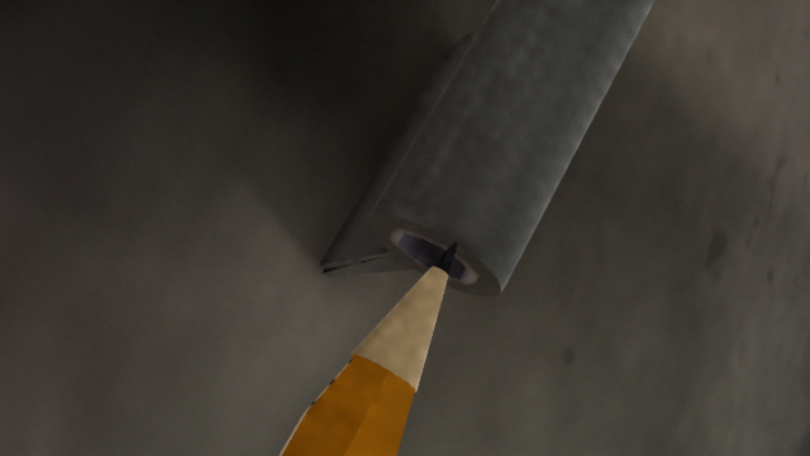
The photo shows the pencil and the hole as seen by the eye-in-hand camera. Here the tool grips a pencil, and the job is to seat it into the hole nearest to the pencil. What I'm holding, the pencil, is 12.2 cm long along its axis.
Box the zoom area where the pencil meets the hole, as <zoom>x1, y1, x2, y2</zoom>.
<zoom>270, 16, 710, 456</zoom>
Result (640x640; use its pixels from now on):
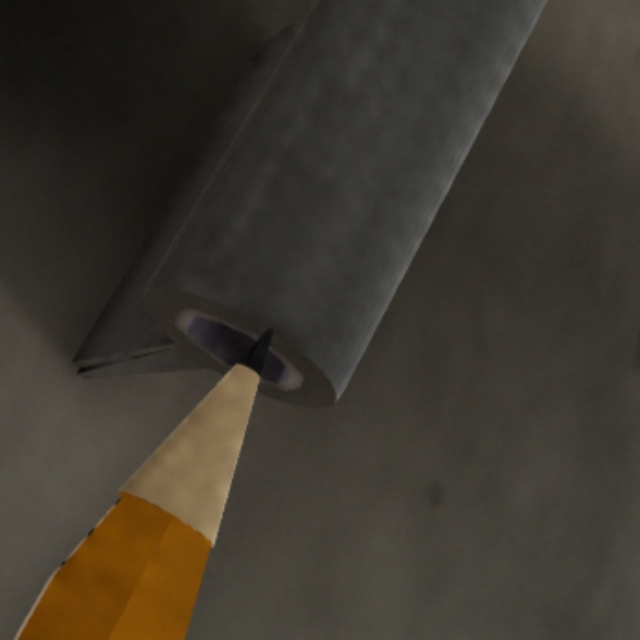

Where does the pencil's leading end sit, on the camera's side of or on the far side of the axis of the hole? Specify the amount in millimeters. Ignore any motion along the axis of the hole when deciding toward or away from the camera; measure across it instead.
camera's side, 9 mm

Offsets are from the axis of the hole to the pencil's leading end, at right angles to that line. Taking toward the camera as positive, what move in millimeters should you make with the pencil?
-9 mm

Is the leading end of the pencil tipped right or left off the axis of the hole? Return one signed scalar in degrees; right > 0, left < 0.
0
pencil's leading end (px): (270, 330)
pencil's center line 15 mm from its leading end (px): (124, 593)
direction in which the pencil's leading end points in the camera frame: [0.48, -0.83, 0.29]
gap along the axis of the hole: 1 mm
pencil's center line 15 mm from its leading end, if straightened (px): (125, 594)
